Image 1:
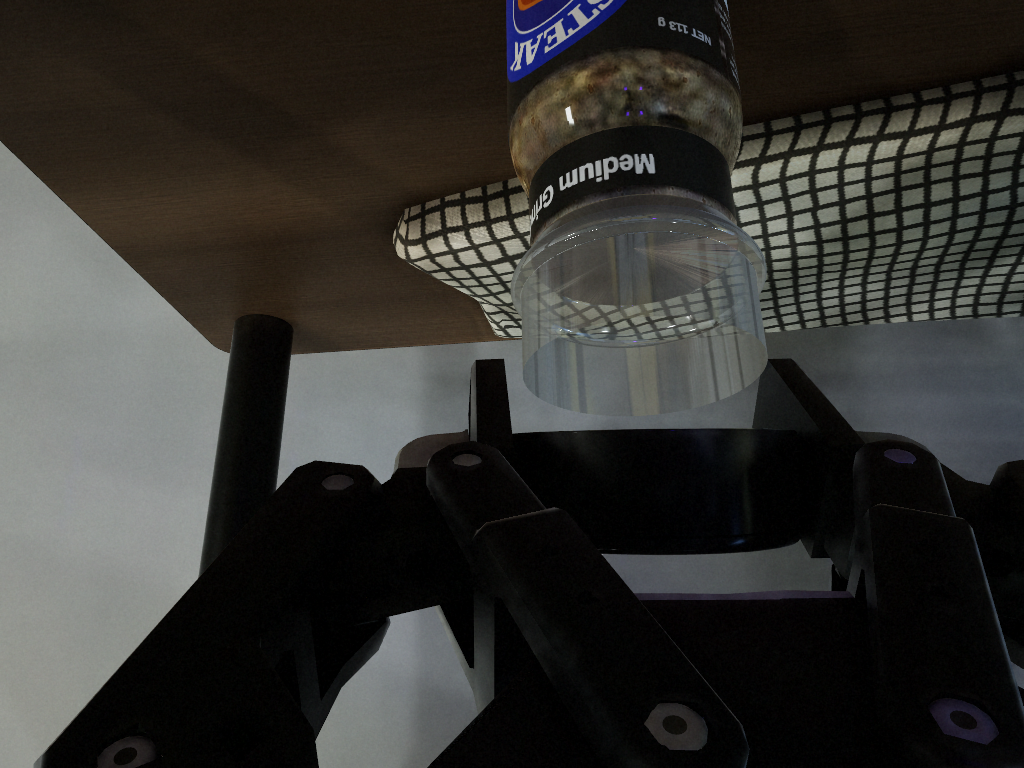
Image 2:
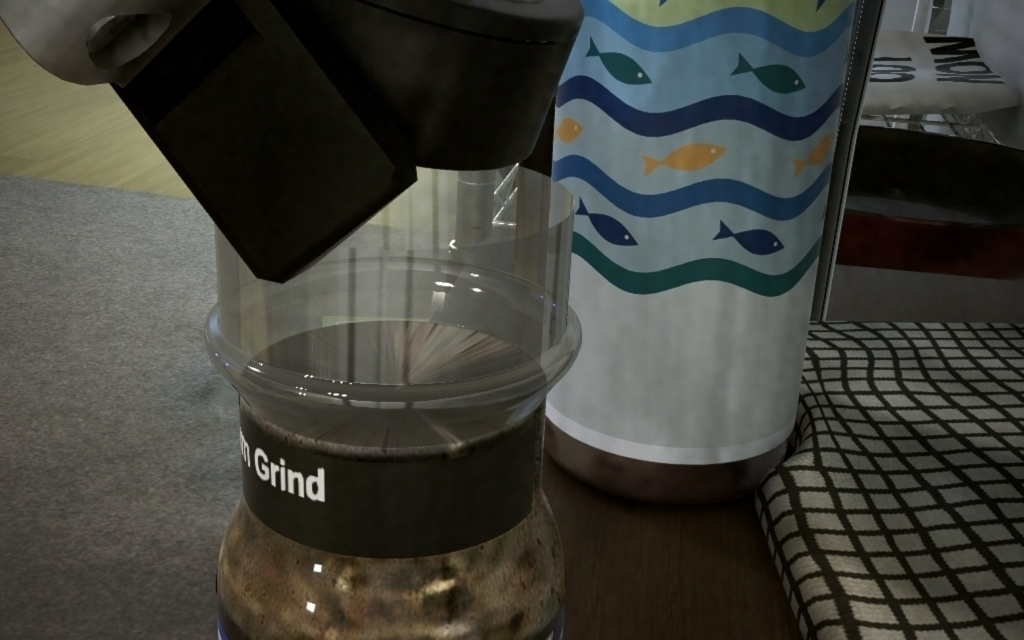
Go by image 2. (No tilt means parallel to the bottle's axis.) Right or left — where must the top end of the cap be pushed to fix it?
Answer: It must be pushed to the left.
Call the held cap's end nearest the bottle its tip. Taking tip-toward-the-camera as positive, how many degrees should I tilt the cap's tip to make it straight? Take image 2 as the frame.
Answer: 7 degrees
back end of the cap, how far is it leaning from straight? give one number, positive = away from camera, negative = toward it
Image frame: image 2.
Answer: -7°
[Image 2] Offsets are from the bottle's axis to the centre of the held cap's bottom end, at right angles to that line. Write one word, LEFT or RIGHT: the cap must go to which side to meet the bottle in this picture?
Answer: RIGHT
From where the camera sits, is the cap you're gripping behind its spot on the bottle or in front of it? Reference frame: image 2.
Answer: Behind
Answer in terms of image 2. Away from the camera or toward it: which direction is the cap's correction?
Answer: Toward the camera.
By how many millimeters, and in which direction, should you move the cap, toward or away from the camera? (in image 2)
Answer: 1.4 mm toward the camera
